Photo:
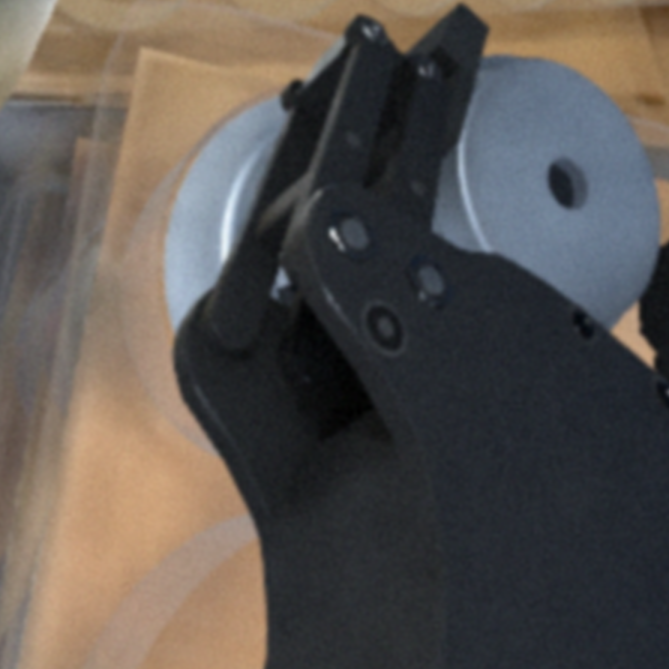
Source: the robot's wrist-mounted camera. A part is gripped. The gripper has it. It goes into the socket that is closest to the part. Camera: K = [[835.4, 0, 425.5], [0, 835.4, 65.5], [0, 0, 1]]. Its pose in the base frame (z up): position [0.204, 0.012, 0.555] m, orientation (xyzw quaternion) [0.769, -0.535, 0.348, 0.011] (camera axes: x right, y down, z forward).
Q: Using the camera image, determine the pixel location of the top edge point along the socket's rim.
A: (294, 79)

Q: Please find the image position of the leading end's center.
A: (343, 265)

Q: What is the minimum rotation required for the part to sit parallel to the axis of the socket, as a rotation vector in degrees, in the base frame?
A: [-1, -1, 0]

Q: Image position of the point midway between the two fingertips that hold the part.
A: (564, 159)

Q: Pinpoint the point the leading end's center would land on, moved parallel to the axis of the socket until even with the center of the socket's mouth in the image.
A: (340, 267)

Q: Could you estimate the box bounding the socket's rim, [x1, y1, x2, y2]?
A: [158, 78, 511, 482]

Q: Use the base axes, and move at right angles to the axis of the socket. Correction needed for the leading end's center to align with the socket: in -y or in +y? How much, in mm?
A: -y, 3.8 mm

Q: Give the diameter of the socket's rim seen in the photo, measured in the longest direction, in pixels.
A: 407 px

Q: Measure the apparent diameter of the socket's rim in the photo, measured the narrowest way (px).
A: 349 px

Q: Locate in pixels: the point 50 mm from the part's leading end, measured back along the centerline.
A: (461, 222)

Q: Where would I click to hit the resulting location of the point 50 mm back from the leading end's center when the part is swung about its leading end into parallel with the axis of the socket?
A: (458, 223)

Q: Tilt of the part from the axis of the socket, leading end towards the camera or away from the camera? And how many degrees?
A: Towards, 1.1°

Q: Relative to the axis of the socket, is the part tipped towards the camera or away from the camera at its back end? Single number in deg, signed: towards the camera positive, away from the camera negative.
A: -1.1

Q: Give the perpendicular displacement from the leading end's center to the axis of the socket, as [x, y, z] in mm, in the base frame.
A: [2.4, -3.8, 0.0]

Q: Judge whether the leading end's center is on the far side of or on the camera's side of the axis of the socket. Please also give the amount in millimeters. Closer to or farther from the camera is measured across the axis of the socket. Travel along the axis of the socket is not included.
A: Camera's side, 4.5 mm
